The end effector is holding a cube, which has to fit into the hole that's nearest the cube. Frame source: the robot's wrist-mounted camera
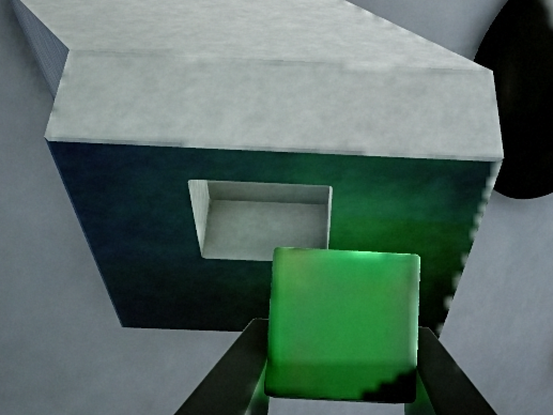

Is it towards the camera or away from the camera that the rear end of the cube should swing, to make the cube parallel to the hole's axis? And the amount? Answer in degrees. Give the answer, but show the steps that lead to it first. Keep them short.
If it were straight, the cube would be seen about 57° from end-on
It's seen about 79° from end-on
Its rear end leans 79 - 57 = 22° away from the camera, so its leading end points towards the camera
So: 22° towards

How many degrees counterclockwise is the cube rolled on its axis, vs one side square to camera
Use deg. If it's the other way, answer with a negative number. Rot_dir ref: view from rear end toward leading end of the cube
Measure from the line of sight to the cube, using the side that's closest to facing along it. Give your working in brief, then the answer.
Across its leading end, its midline runs from x=276, y=259 to x=411, y=267
Square to the camera, that would run from x=276, y=260 to x=411, y=266
So it's rolled about 2° clockwise
So: -2

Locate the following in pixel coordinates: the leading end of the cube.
x=344, y=263

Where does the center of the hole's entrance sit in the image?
x=262, y=224

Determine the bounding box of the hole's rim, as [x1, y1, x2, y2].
[187, 179, 332, 263]

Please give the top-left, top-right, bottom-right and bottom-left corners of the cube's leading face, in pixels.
x=273, y=245, x=420, y=253, x=403, y=278, x=279, y=272

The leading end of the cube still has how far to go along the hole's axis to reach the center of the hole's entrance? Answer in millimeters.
9.2 mm

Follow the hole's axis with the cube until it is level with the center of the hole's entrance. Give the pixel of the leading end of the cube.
x=344, y=226

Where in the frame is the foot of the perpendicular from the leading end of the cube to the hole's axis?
x=259, y=261

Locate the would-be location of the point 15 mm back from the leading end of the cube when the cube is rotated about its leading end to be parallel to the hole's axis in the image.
x=343, y=330

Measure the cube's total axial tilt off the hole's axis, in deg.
22
